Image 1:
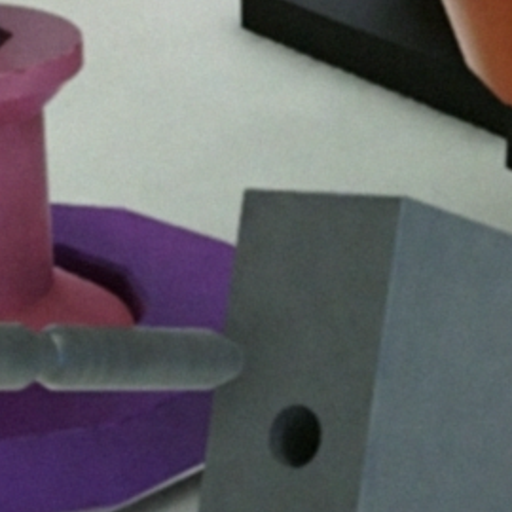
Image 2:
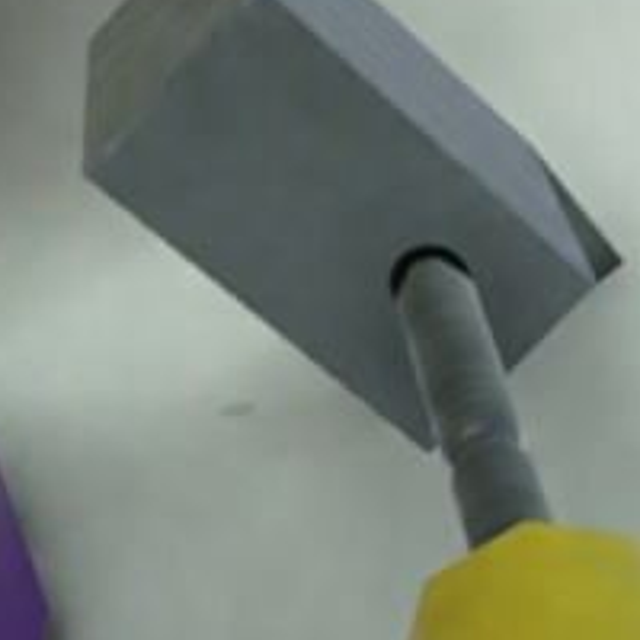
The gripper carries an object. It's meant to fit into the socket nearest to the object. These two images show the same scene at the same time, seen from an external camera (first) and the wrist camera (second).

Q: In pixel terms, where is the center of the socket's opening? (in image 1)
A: (294, 436)
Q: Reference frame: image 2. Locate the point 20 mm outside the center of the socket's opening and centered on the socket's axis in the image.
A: (457, 373)
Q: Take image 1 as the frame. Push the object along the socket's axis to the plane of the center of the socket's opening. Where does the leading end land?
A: (333, 381)
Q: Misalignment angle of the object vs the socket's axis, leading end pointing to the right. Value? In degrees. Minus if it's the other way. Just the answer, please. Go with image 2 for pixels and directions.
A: 0
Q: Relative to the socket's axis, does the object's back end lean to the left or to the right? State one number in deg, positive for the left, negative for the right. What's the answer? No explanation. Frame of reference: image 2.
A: 0
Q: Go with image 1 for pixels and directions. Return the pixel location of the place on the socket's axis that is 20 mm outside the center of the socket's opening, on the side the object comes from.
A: (181, 416)
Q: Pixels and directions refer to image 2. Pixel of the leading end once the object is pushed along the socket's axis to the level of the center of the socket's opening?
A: (405, 201)
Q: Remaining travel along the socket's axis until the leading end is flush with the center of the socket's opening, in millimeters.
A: 17.9 mm
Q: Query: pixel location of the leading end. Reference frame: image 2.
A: (428, 276)
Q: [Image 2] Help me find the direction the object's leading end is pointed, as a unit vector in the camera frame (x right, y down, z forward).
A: [-0.27, -0.60, 0.75]
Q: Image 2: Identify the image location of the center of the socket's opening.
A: (430, 283)
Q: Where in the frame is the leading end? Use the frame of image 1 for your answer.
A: (233, 359)
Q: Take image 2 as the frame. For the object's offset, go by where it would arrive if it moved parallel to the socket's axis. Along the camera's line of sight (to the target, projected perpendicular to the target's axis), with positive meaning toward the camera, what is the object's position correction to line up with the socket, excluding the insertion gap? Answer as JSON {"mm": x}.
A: {"mm": -7.5}
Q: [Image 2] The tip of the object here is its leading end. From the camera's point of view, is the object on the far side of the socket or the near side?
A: The near side
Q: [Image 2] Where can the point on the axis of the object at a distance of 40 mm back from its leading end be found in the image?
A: (522, 569)
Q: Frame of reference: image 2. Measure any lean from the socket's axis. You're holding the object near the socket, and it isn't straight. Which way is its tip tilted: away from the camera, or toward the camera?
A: toward
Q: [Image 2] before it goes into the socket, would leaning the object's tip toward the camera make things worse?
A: yes
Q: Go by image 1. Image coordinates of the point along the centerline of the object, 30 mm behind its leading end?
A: (11, 356)
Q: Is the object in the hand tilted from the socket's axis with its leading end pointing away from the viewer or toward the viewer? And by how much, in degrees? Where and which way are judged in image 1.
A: Toward, 4 degrees
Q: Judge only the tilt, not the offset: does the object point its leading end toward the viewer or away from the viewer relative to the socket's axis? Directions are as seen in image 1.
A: Toward
